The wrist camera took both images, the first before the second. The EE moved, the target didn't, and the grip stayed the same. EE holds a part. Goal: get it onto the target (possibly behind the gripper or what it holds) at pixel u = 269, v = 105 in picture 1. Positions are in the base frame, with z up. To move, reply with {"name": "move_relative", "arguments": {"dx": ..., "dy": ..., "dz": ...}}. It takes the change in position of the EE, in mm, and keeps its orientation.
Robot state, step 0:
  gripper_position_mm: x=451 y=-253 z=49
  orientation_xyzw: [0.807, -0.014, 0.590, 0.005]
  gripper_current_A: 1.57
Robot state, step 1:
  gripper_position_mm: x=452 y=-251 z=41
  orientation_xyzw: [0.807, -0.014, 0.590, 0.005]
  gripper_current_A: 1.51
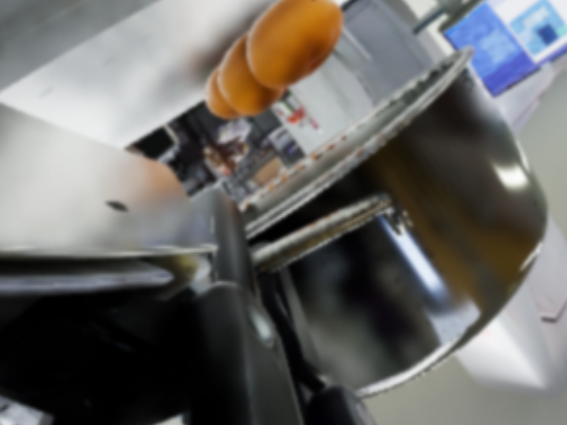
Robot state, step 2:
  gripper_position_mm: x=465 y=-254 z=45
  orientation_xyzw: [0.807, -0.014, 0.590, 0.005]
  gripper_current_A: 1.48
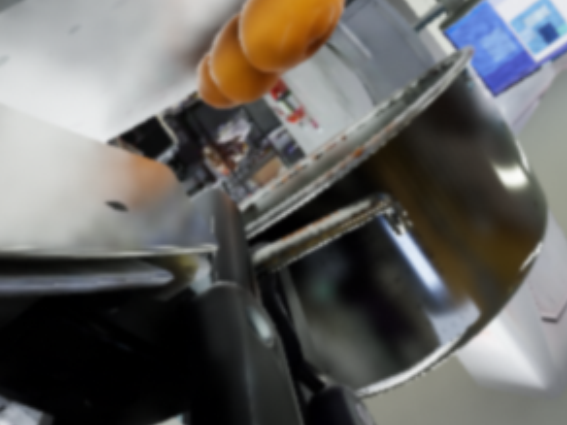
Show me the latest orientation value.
[0.807, -0.014, 0.590, 0.005]
